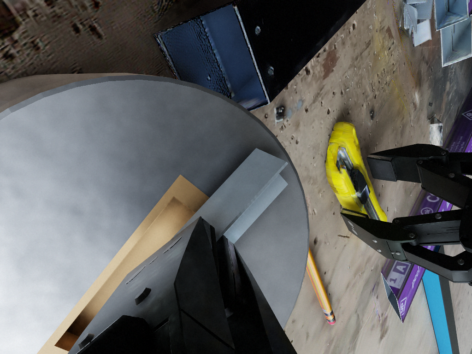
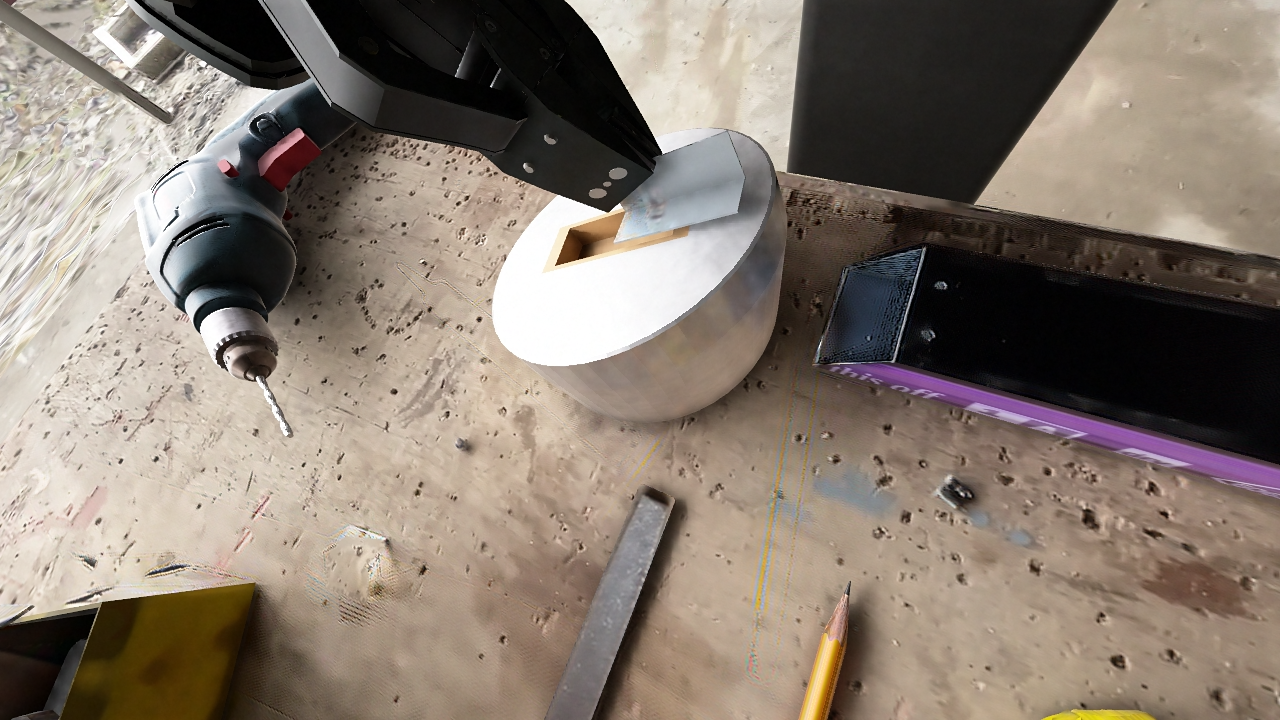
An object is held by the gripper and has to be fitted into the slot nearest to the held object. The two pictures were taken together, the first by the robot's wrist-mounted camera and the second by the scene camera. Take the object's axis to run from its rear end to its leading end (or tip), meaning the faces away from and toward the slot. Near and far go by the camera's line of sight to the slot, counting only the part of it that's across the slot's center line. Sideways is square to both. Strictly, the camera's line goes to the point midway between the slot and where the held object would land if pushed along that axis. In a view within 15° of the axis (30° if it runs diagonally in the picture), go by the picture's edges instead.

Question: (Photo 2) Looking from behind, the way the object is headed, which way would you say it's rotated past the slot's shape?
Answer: Clockwise.
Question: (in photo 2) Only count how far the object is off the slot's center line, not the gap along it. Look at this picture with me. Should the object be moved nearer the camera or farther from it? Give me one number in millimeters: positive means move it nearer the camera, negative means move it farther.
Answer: -18 mm
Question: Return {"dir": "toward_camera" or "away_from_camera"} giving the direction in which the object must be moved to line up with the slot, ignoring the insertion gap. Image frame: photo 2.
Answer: {"dir": "away_from_camera"}
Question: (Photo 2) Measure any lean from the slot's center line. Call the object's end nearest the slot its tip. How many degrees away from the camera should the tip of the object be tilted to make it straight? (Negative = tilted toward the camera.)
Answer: 1.9°
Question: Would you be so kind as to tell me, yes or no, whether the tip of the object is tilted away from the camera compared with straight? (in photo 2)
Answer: No
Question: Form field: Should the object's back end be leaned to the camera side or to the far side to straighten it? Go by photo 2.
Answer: The back end should be leaned 1.9° to the camera side.
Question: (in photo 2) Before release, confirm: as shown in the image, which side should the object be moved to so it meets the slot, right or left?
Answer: Left
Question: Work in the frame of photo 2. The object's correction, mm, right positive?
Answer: -22 mm
